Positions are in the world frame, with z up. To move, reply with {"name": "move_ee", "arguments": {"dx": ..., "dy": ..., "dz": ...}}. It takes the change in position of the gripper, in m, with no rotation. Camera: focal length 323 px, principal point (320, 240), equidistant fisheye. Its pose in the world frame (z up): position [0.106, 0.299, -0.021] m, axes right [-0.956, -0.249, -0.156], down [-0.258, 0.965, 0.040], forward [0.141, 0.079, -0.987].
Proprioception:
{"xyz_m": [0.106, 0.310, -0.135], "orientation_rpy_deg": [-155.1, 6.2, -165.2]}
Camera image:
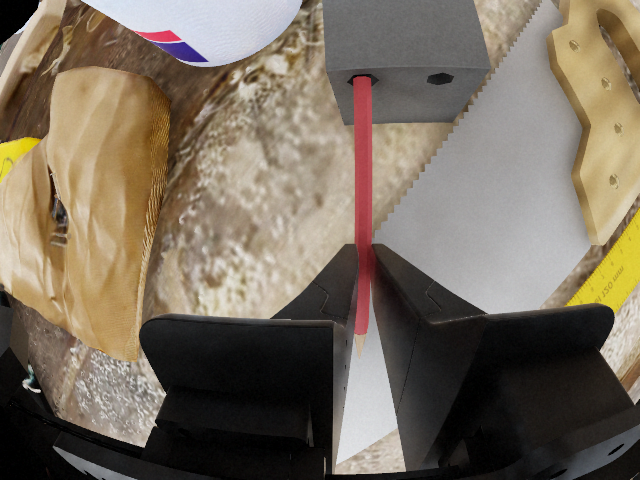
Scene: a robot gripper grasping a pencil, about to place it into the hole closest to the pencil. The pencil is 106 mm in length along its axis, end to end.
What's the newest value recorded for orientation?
[-155.1, 6.2, -165.2]
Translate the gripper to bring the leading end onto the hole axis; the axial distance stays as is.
{"name": "move_ee", "arguments": {"dx": 0.000, "dy": 0.000, "dz": -0.003}}
